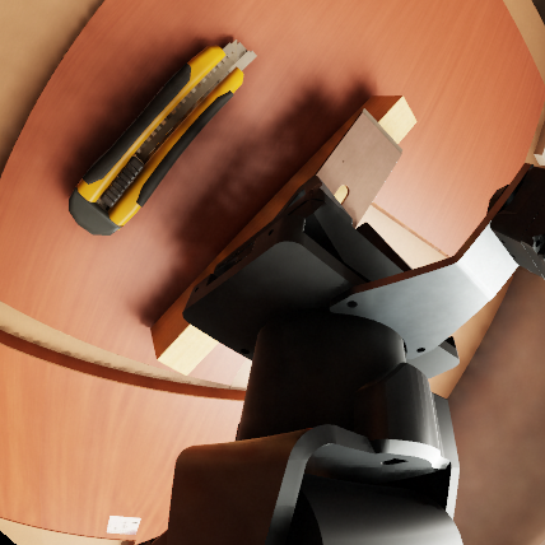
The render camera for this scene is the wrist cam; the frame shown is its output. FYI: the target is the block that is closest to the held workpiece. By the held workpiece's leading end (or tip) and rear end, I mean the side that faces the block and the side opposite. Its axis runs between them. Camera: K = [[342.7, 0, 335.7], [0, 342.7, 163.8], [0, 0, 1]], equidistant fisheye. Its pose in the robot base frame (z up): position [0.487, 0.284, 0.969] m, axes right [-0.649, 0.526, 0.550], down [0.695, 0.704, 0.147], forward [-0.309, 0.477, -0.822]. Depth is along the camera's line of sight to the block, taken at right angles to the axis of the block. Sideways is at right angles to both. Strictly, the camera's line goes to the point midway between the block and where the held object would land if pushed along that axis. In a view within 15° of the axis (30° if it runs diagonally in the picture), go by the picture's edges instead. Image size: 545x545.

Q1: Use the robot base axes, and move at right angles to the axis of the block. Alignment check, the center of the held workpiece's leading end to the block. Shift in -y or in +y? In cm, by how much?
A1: +y, 0.69 cm

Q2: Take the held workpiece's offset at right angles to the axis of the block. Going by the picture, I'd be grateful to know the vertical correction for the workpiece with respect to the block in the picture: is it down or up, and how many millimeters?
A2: Down, 11.3 mm

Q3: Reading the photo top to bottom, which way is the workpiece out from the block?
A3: Toward the top

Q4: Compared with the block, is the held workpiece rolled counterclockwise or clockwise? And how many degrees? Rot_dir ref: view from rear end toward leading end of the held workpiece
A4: Counterclockwise, 4°

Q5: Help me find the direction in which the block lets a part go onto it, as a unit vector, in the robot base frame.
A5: [0.00, 0.00, -1.00]

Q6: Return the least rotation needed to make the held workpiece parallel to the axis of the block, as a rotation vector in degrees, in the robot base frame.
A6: [-13, 7, 0]

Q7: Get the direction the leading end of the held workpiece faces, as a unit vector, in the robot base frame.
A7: [0.12, 0.22, -0.97]

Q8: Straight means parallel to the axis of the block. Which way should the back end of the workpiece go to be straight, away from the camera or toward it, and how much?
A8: Away from the camera, 11 degrees.

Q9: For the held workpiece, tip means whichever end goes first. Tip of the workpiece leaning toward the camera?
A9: No

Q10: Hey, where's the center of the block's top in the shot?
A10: (297, 234)

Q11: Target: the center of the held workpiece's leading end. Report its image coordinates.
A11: (317, 226)

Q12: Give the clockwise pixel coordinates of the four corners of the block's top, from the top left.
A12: (402, 94), (417, 121), (186, 376), (155, 360)

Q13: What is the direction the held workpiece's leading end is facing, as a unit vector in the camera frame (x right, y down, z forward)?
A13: [-0.49, 0.09, 0.86]

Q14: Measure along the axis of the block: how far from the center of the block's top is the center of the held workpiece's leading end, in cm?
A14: 2.11 cm

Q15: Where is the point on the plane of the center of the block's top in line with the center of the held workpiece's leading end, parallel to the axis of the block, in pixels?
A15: (301, 217)
